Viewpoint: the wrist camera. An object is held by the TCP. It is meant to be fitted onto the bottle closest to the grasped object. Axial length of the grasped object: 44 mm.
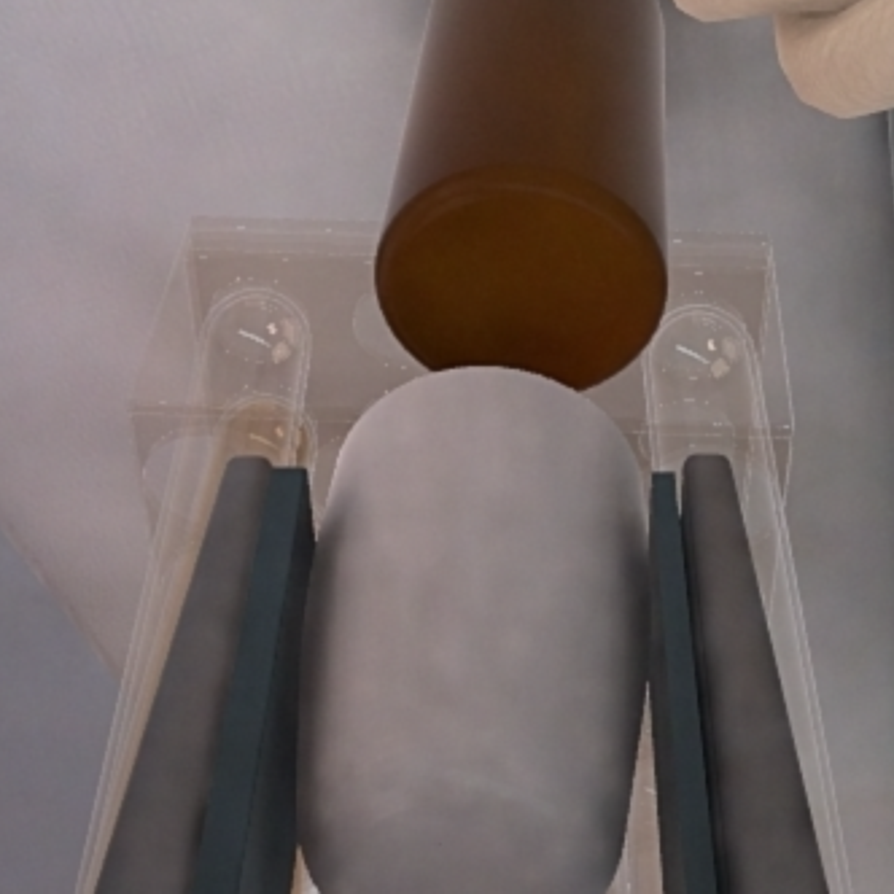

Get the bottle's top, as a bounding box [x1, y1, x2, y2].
[384, 187, 659, 406]
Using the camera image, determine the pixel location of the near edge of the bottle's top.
(530, 187)
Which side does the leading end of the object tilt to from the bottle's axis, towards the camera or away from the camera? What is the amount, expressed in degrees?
8.1° away
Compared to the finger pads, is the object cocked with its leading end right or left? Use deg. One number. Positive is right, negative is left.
+1.6
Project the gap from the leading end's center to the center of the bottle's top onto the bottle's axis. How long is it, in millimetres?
25.2 mm
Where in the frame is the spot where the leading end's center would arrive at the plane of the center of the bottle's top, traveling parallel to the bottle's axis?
(502, 322)
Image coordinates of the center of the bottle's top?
(521, 302)
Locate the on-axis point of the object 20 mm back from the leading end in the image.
(475, 644)
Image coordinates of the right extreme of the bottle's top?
(662, 313)
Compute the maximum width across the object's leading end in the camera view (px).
311
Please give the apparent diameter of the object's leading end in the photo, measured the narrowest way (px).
250
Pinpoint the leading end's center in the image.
(488, 495)
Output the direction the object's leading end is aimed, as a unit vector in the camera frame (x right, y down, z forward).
[0.05, -0.42, 0.90]
